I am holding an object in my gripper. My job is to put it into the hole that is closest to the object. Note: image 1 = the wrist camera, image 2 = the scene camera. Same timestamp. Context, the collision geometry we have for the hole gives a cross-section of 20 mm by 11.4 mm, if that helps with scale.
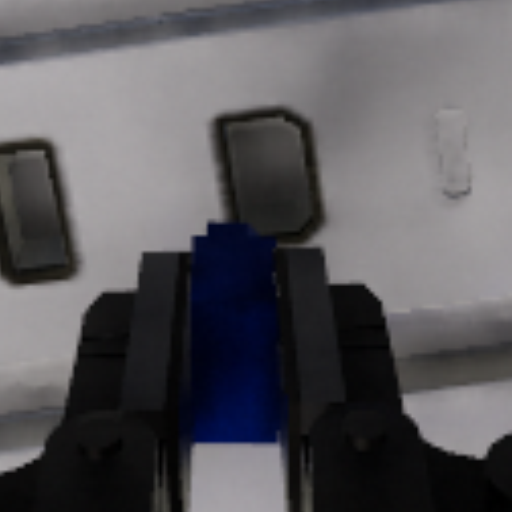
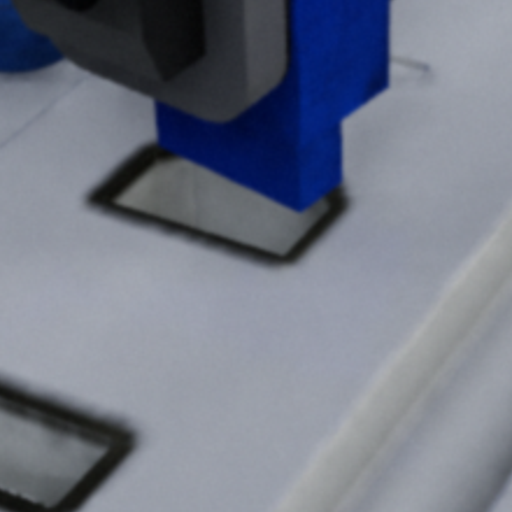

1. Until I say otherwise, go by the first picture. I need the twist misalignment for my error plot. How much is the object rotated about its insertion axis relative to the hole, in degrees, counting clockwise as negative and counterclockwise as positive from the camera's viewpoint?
-10°
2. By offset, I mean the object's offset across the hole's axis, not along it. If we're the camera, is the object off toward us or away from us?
away from us
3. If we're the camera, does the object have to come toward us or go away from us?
toward us
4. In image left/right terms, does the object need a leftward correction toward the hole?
No
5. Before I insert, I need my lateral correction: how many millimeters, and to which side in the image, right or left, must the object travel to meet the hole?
6.2 mm, right
